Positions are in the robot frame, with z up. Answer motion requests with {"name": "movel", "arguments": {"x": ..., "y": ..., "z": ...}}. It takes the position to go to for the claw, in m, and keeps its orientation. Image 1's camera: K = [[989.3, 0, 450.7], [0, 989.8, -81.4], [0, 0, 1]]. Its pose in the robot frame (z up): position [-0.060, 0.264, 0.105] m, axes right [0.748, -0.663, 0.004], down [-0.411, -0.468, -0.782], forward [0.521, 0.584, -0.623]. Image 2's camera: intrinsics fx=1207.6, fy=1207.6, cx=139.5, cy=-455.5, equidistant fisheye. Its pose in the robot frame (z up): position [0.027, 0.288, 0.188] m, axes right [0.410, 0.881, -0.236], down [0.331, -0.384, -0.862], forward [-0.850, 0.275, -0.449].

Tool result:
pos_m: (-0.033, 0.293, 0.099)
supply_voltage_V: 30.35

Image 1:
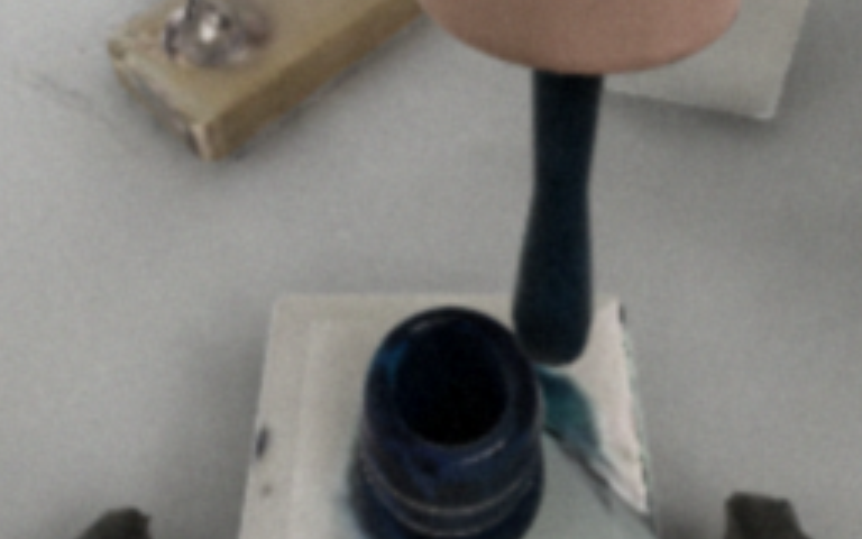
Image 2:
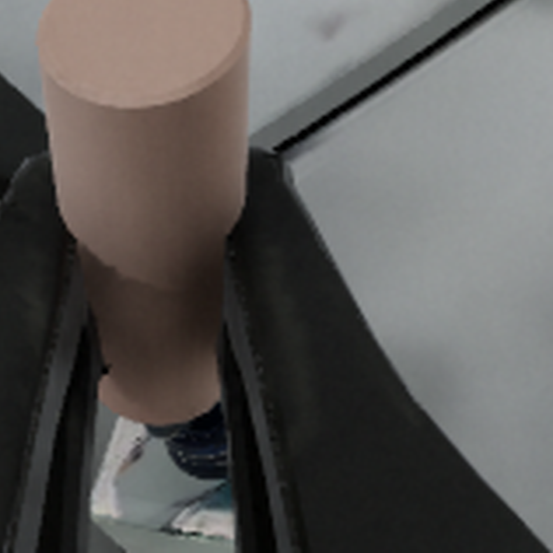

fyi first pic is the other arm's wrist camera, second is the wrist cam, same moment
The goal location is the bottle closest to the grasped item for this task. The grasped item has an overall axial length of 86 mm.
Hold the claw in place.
{"name": "movel", "arguments": {"x": -0.033, "y": 0.293, "z": 0.099}}
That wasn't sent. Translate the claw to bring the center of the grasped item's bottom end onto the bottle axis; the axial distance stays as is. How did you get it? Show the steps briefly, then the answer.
Now at (-0.033, 0.293, 0.099)
Move by (-0.004, 0.005, 0.000)
x: -0.033 - 0.004 = -0.037
y: 0.293 + 0.005 = 0.298
z: 0.099 + 0.000 = 0.099
Final answer: {"name": "movel", "arguments": {"x": -0.037, "y": 0.298, "z": 0.099}}
